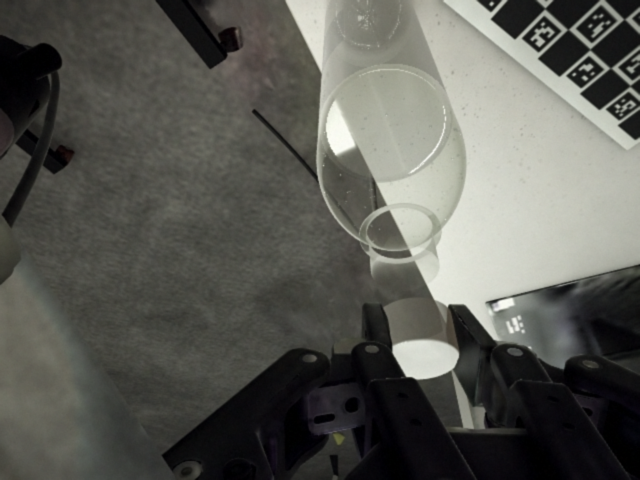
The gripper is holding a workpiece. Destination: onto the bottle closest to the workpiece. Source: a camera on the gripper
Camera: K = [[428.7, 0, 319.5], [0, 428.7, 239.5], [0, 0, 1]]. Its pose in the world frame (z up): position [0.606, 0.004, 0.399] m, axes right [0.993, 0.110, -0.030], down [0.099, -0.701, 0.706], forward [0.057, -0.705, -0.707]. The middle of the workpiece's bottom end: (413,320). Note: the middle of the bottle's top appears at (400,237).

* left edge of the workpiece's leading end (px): (375,324)
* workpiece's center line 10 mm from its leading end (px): (416,342)
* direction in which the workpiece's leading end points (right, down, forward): [0.03, -0.71, 0.70]
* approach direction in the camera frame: [0.03, -0.71, 0.71]
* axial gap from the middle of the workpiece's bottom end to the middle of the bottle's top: 26.9 mm
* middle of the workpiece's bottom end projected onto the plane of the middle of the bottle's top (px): (405,268)
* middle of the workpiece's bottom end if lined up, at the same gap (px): (407,289)

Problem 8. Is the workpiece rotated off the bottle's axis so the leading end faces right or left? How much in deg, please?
0 degrees

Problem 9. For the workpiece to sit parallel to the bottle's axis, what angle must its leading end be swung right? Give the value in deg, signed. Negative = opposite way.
0

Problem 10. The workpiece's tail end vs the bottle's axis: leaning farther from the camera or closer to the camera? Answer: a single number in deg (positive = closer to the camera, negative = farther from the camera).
-1

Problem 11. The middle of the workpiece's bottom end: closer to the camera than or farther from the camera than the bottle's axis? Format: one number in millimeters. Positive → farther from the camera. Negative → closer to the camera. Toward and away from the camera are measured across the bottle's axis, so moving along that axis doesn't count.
+19.6

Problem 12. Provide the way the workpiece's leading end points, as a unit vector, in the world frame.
[0.00, 0.01, -1.00]

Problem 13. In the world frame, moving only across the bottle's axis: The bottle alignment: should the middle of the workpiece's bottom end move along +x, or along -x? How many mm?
6.9 mm -x

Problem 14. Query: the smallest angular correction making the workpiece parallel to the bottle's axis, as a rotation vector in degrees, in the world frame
[-1, 0, 0]
